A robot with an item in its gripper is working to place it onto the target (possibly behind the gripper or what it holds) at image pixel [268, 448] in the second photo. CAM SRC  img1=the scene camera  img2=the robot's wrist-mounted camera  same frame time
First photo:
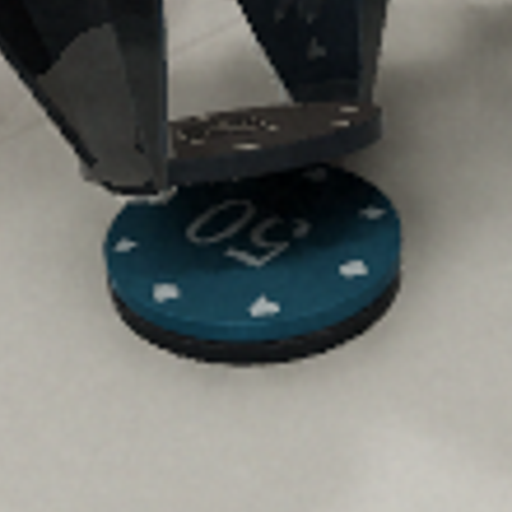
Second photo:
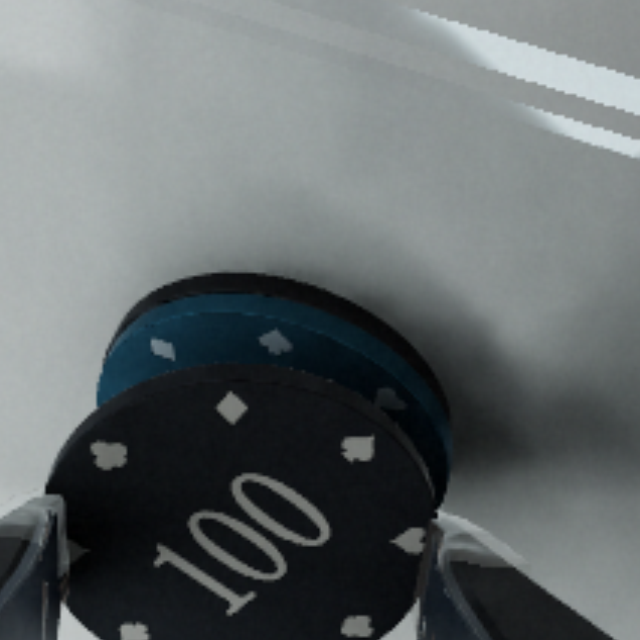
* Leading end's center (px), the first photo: (227,151)
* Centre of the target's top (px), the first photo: (245,229)
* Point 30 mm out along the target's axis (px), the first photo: (217,22)
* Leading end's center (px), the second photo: (241,526)
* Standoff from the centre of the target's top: 11.4 mm
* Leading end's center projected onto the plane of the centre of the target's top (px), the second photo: (271,439)
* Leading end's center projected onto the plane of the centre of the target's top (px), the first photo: (237,224)
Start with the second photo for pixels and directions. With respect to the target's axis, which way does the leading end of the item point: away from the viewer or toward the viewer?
Away
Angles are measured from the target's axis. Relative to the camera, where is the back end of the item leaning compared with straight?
Toward the camera
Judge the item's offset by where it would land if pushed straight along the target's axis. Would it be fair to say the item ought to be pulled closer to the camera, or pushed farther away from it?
pushed
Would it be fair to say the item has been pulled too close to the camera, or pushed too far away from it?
pulled
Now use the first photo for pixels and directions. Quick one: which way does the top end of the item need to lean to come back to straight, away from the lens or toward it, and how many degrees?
Toward the lens, 20°
